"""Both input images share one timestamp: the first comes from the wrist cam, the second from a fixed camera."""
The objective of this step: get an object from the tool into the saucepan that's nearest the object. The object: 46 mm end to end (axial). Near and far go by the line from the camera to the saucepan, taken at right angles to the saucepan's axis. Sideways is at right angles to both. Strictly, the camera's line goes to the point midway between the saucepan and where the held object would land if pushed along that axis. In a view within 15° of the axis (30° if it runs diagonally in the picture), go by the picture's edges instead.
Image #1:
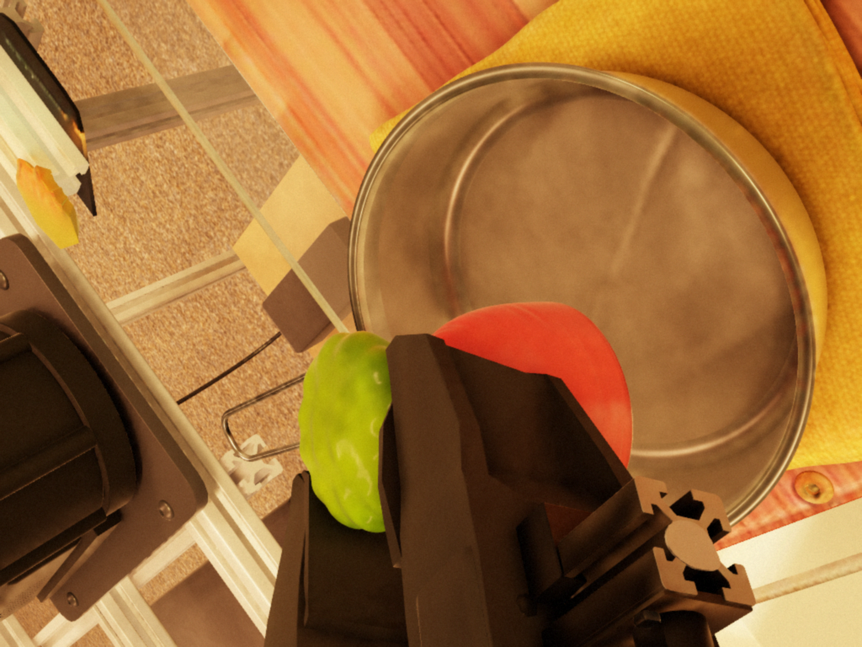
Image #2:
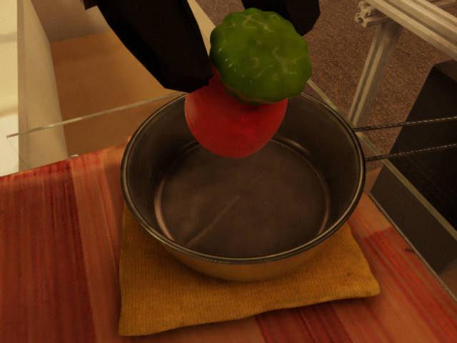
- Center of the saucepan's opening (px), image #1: (547, 334)
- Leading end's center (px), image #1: (558, 408)
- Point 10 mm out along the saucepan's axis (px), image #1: (519, 356)
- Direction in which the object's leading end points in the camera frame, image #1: [0.83, -0.04, 0.56]
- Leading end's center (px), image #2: (229, 114)
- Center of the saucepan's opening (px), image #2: (241, 151)
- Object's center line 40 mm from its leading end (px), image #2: (260, 50)
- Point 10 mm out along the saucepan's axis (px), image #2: (242, 133)
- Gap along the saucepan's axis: 11.0 mm
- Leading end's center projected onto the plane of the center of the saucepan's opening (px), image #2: (229, 134)
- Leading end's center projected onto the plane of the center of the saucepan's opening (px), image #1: (587, 381)
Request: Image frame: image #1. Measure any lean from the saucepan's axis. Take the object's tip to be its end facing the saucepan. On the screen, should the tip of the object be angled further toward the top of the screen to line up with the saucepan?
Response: Yes
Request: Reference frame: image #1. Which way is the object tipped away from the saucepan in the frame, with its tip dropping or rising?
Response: dropping
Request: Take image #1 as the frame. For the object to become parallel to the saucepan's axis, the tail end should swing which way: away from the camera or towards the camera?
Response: Towards
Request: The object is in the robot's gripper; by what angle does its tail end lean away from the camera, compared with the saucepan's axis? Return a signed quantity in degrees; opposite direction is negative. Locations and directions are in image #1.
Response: 3
